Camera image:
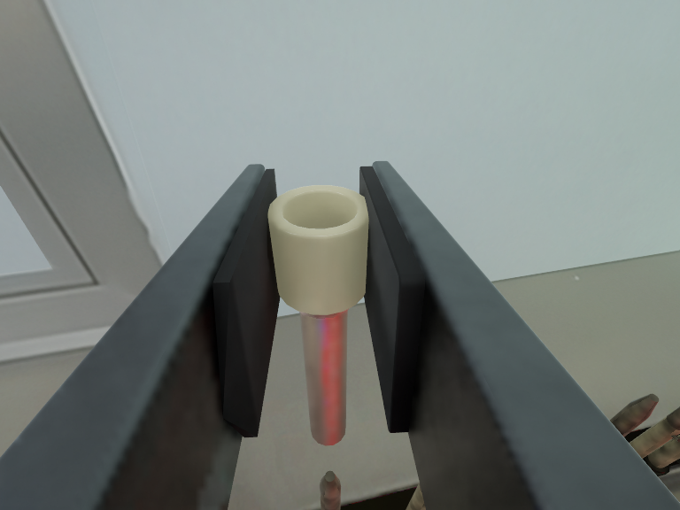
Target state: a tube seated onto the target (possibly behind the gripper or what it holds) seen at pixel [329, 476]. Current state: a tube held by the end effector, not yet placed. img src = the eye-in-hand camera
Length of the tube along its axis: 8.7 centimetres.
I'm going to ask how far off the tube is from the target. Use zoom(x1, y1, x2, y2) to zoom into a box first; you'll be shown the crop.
zoom(280, 350, 430, 500)
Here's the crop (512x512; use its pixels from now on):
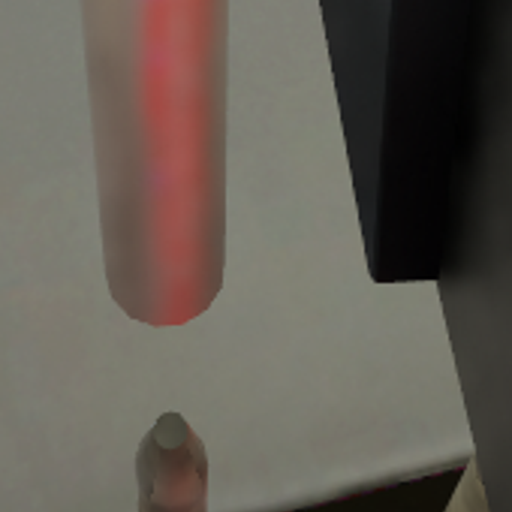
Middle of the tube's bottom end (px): (165, 266)
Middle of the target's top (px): (170, 429)
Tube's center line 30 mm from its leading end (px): (158, 85)
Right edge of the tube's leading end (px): (225, 263)
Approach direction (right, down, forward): [-0.01, 0.73, 0.68]
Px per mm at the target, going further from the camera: 9.6
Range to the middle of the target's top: 17.2 cm
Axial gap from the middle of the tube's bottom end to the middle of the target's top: 34 mm
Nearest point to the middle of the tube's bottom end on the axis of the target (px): (167, 314)
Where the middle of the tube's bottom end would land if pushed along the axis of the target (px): (168, 386)
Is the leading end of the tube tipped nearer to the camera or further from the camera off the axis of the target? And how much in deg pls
Nearer, 6 deg
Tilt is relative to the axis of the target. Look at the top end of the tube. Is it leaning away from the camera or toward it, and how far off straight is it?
Away from the camera, 6 degrees
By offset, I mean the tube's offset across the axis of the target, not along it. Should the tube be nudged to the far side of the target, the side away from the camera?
No
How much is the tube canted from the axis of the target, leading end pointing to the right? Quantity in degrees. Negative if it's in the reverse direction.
0
